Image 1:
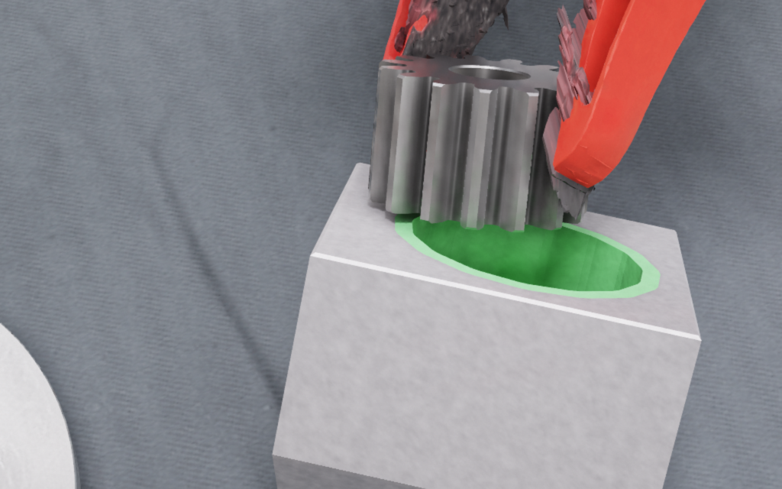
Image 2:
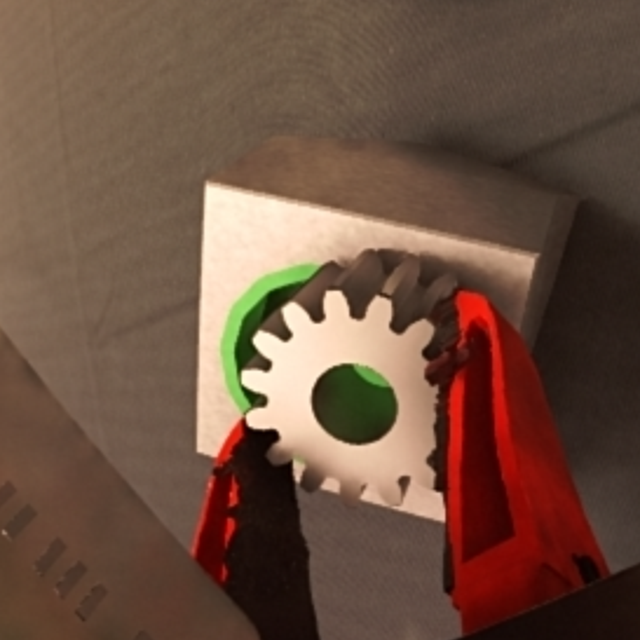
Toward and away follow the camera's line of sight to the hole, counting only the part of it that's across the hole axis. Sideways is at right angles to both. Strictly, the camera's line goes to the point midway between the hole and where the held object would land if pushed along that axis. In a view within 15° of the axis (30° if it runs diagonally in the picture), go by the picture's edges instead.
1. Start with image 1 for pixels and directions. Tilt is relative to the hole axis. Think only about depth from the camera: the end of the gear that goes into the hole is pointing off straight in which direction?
Toward the camera
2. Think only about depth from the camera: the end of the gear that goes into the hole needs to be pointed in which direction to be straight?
Away from the camera
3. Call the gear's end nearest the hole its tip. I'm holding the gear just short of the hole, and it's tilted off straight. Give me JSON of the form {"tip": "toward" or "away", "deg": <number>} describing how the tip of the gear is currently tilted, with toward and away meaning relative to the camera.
{"tip": "toward", "deg": 2}
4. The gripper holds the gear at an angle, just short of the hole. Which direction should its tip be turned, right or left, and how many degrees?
Left, 6 degrees
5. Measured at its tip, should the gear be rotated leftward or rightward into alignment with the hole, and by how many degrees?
Leftward, 6°
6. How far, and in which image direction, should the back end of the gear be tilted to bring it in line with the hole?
6° to the right
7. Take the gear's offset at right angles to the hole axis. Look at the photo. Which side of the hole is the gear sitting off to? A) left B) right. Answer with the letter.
A
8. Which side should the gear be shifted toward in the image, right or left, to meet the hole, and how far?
Right, 11 mm
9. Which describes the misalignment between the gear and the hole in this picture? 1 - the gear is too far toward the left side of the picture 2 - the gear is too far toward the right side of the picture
1
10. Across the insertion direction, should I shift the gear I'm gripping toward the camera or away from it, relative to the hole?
I should shift it toward the camera.
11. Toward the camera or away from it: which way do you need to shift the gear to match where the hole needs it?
Toward
